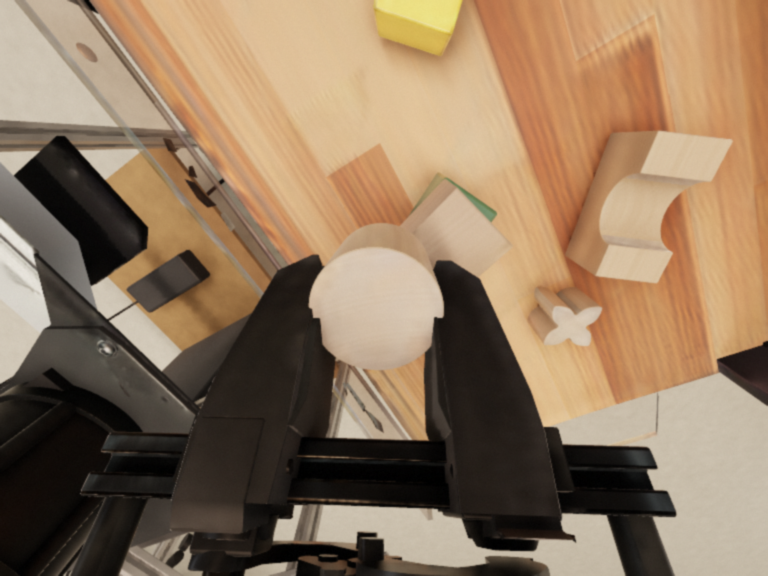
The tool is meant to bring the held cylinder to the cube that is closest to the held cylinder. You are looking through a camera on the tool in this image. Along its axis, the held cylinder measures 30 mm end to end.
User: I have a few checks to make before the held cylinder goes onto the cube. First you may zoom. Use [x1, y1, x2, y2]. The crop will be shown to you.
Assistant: [230, 110, 610, 490]
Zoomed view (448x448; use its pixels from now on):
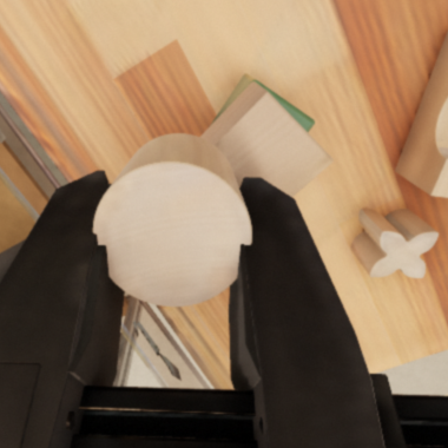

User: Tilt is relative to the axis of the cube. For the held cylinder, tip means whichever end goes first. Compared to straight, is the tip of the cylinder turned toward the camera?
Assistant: No

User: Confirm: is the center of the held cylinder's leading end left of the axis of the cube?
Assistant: Yes

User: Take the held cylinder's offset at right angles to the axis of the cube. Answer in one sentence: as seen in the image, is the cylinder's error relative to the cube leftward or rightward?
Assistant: Its error is leftward.

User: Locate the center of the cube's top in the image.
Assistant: (265, 162)

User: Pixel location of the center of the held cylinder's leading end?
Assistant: (179, 189)

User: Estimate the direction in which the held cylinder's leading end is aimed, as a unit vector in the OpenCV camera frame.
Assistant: [0.04, -0.35, 0.94]

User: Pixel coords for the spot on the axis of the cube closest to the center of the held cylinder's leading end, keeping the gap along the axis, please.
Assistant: (280, 189)

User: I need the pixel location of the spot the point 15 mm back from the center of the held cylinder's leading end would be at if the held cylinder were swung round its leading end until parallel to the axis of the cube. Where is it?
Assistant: (175, 215)

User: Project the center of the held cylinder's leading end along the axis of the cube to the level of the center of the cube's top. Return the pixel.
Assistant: (182, 162)
